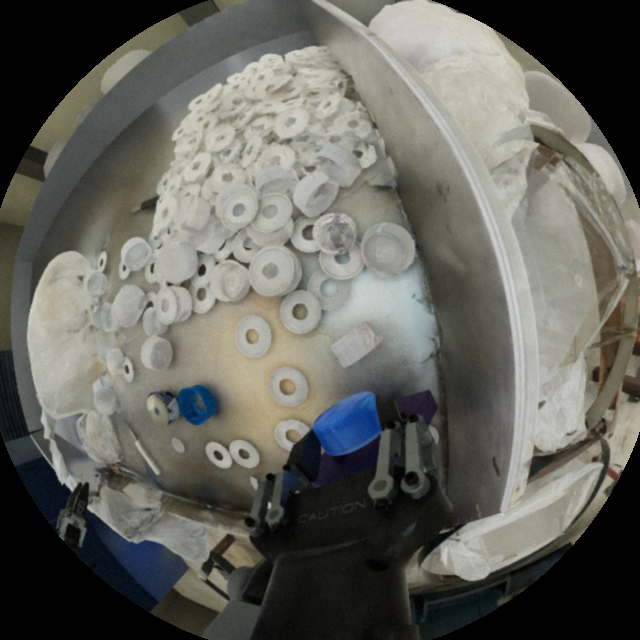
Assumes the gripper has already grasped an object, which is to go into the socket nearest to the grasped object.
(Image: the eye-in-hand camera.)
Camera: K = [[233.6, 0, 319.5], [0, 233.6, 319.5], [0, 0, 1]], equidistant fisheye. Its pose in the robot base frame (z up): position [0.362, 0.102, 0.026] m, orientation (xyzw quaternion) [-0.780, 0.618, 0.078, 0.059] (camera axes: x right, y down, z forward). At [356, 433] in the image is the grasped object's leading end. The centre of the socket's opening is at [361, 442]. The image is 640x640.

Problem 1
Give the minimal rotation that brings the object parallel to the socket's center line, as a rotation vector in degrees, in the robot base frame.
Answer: [1, -1, 1]

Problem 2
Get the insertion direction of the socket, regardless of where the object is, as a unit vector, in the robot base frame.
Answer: [-0.71, -0.70, 0.00]

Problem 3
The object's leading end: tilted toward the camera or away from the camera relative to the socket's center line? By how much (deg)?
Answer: 0°

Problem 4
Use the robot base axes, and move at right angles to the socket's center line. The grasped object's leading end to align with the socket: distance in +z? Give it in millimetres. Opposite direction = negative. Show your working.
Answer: Move right ≈ -0.8 mm, along [0.67, -0.68, -0.29]
Move away from the camera ≈ 19.2 mm, along [-0.20, 0.21, -0.96]
z: -0.8 × -0.29 + 19.2 × -0.96 = -18.2 mm
Answer: -18.2

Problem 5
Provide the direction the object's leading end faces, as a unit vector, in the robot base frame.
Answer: [-0.72, -0.69, 0.01]

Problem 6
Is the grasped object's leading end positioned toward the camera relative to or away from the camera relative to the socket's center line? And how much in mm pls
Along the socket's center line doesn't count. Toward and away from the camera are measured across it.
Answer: 19.2 mm toward

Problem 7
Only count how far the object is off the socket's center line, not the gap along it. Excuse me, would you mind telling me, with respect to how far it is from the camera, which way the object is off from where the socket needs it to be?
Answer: Too near the camera
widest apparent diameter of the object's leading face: 72 px
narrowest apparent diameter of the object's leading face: 27 px
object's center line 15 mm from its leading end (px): [347, 418]
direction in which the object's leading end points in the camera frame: [0.50, 0.86, -0.11]
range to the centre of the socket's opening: 22.2 cm
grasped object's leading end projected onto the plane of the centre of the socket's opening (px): [367, 450]
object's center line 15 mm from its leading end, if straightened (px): [347, 419]
